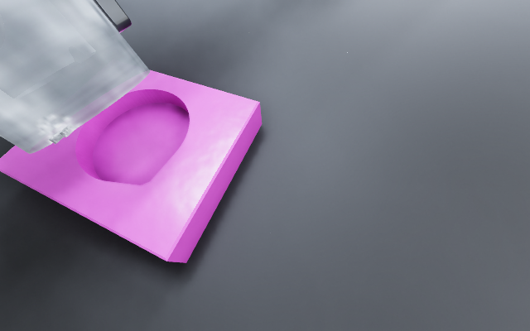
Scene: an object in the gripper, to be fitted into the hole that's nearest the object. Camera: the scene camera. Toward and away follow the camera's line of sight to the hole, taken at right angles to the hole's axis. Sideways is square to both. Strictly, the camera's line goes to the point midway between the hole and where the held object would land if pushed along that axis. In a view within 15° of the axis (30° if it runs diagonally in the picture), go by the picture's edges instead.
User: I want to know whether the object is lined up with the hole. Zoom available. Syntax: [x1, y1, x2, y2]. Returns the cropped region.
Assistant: [0, 0, 300, 300]
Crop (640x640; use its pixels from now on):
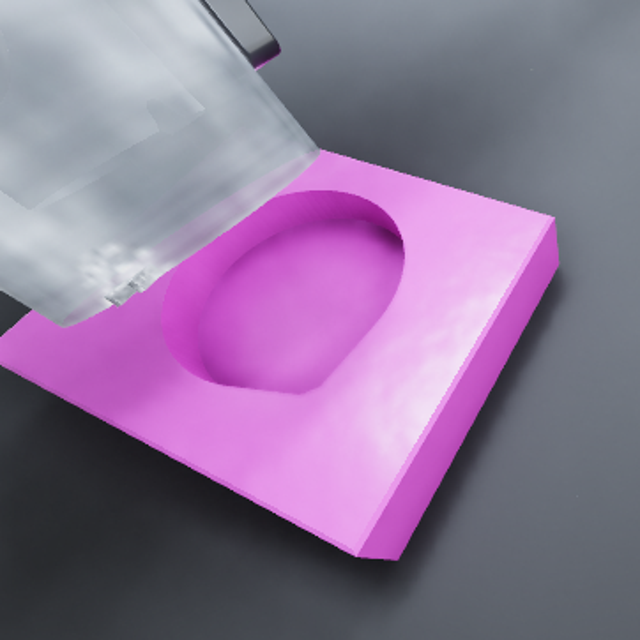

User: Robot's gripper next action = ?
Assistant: Swing the object's tail end 28° toward the viewer, pivoting on its bottom. Move the object 5 mm toward the top of the picture and 1 mm toward the viewer. Then slide it straight in.

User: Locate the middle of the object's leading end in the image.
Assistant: (198, 231)

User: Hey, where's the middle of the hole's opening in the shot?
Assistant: (286, 282)

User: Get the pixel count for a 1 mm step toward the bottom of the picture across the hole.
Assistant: 4.2

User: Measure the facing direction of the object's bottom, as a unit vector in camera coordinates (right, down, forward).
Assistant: [0.41, 0.66, 0.64]

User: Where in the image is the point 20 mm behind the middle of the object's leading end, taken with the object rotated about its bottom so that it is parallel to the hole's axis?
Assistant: (101, 146)

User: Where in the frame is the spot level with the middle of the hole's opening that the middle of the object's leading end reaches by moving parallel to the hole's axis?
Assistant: (267, 292)

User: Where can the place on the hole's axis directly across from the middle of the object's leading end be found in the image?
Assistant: (221, 220)
